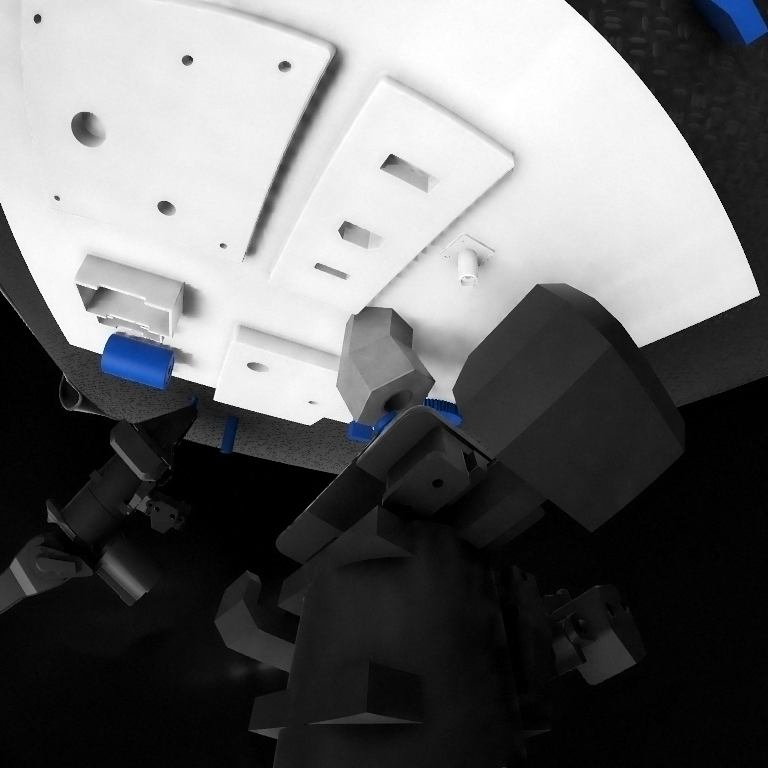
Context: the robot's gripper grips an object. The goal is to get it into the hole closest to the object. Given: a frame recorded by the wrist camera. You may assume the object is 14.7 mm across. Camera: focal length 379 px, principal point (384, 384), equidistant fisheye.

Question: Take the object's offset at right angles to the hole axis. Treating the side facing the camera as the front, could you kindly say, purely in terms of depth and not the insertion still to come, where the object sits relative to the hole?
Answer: In front of it

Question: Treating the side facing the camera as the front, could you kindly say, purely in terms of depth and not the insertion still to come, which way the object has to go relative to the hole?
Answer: Toward the back

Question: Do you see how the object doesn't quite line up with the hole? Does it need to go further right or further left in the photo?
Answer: It needs to go further right.

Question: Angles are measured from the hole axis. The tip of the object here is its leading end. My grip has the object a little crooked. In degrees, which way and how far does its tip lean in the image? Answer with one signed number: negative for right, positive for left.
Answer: 8°

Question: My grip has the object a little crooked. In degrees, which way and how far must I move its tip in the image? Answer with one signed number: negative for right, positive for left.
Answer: -8°

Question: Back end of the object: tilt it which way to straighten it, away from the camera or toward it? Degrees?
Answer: Toward the camera, 15°

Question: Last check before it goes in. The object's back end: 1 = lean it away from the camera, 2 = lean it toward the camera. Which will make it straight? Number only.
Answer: 2
